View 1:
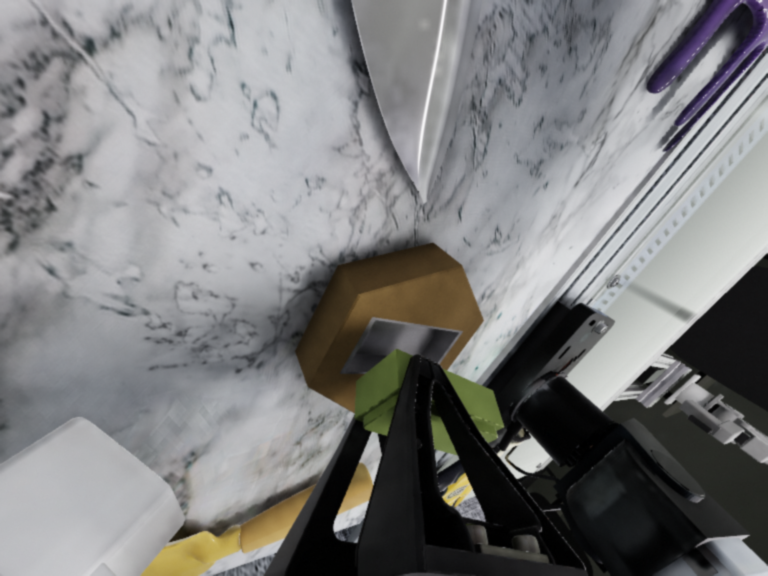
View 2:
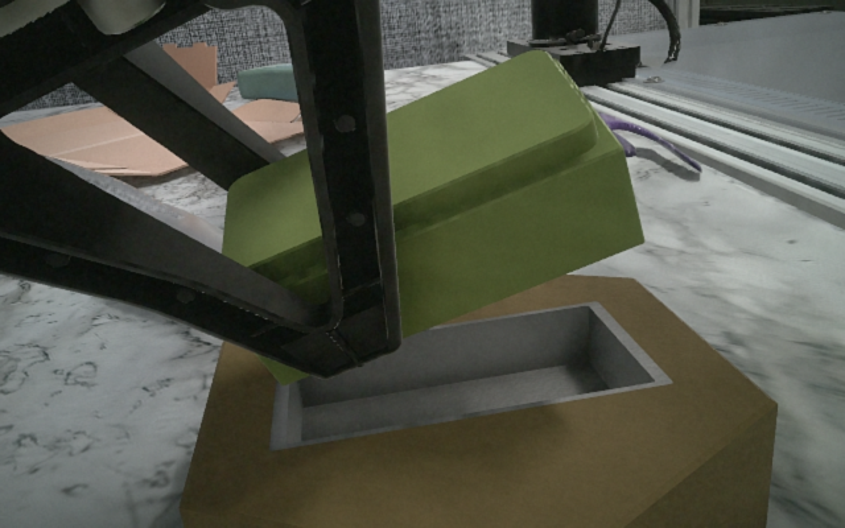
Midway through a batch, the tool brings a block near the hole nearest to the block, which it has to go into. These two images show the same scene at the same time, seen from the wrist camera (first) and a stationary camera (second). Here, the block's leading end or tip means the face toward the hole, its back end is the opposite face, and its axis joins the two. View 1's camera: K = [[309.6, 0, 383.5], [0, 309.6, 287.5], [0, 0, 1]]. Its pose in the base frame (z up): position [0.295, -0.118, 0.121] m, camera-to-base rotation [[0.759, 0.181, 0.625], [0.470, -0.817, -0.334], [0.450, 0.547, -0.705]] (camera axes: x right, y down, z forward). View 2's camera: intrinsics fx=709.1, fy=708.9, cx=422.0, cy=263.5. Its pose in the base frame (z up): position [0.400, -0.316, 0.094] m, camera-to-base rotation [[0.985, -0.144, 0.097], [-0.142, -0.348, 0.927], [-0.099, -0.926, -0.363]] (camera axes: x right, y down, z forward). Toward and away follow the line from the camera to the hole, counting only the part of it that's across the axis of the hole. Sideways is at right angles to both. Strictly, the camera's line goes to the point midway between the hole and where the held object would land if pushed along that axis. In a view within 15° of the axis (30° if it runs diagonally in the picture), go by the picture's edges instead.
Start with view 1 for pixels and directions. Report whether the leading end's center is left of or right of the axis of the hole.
Left
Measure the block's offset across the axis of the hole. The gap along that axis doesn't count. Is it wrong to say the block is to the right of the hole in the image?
Yes
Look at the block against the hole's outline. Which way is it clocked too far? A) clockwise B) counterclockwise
A
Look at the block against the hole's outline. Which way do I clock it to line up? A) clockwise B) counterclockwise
B
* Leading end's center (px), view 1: (426, 385)
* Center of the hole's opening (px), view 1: (407, 350)
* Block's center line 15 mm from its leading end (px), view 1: (430, 415)
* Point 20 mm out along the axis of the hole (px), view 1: (427, 377)
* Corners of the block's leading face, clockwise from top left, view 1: (355, 380), (396, 347), (493, 390), (449, 414)
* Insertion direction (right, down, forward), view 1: [-0.45, -0.55, 0.71]
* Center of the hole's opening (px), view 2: (457, 365)
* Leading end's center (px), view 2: (441, 257)
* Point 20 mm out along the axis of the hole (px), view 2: (448, 269)
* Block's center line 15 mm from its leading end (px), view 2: (409, 194)
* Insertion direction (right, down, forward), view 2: [0.10, 0.93, 0.36]
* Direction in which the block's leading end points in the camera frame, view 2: [0.36, 0.69, 0.63]
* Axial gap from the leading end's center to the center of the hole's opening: 23 mm
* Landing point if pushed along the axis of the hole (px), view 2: (452, 371)
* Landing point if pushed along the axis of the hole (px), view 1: (403, 353)
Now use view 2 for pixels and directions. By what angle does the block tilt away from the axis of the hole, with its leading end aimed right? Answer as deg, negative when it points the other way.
16
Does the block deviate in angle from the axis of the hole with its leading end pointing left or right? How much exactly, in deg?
16 deg right
